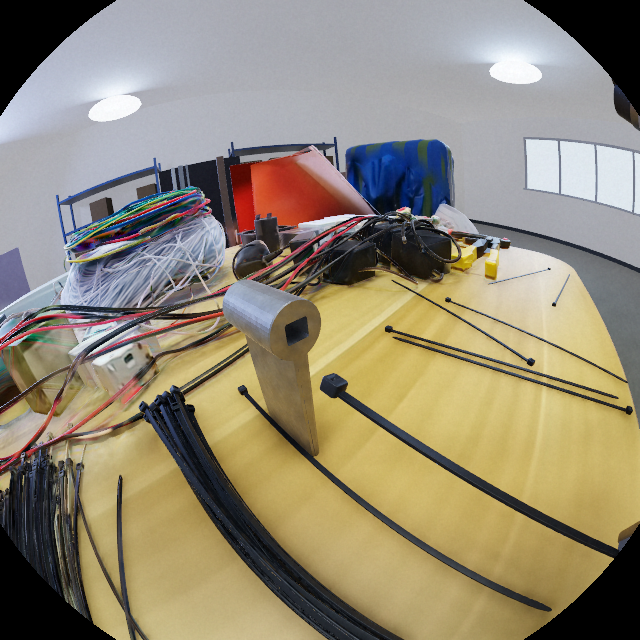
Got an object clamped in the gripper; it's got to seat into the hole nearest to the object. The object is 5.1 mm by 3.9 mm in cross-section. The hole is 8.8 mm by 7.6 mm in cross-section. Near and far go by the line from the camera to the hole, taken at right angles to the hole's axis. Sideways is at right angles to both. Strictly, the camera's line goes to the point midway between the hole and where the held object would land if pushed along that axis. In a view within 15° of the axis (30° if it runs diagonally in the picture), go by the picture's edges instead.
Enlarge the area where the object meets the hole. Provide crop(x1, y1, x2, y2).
crop(230, 260, 420, 450)
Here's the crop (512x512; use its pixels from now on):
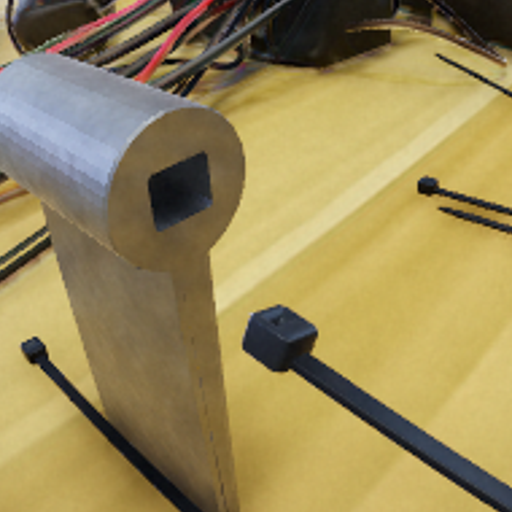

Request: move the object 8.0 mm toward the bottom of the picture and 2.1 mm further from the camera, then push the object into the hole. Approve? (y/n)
No. That move goes the wrong way. Tilt the object's rear end 4° toward the top of the picture and 7° nearer to the camera, pivoting on its leading end. Twist it 20° anticlockwise, as seen from its rear end. Move the object 8.0 mm toward the top of the picture and 2.1 mm further from the camera. Then push it straight in.

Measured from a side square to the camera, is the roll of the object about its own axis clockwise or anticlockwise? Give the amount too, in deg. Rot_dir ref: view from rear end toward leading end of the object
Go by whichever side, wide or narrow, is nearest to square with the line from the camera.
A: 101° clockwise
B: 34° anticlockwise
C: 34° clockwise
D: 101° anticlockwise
B

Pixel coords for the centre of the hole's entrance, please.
(181, 191)

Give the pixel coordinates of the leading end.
(258, 323)

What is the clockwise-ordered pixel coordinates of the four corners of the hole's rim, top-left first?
(146, 177), (206, 149), (213, 204), (156, 234)

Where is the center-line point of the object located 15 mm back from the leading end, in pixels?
(384, 410)

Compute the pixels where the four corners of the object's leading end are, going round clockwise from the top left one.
(246, 312), (281, 300), (270, 334), (235, 346)

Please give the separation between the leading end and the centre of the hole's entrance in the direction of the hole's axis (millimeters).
20.6

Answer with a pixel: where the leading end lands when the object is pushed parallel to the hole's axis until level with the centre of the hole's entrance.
(135, 244)
